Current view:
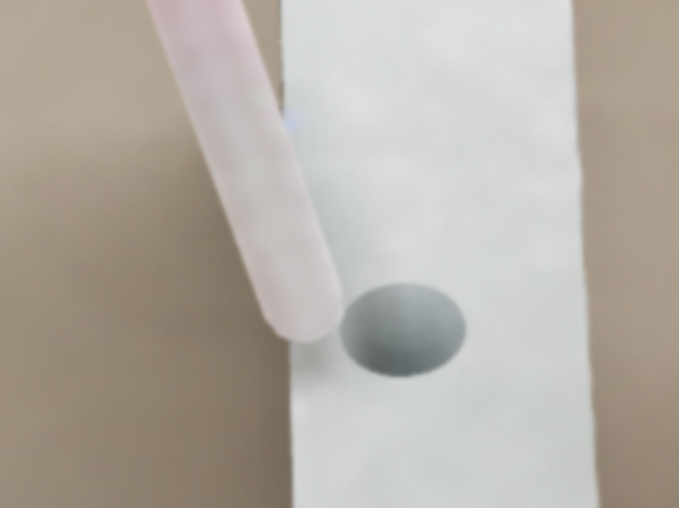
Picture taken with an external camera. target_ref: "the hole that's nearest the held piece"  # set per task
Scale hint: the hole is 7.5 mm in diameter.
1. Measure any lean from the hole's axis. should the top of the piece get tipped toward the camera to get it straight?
yes

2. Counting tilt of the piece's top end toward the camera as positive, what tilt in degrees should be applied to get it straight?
6°

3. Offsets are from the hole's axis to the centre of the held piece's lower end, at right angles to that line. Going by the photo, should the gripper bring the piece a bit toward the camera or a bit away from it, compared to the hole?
A bit away from the camera, 1.0 mm.

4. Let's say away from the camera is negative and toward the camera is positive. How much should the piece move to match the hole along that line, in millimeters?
-1.0 mm

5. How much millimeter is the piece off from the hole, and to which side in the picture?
5.4 mm to the left

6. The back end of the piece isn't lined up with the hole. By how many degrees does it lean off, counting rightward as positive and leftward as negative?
-13°

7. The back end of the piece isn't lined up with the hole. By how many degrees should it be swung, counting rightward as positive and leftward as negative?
+13°

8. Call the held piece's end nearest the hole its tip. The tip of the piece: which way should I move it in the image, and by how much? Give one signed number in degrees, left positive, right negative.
13°
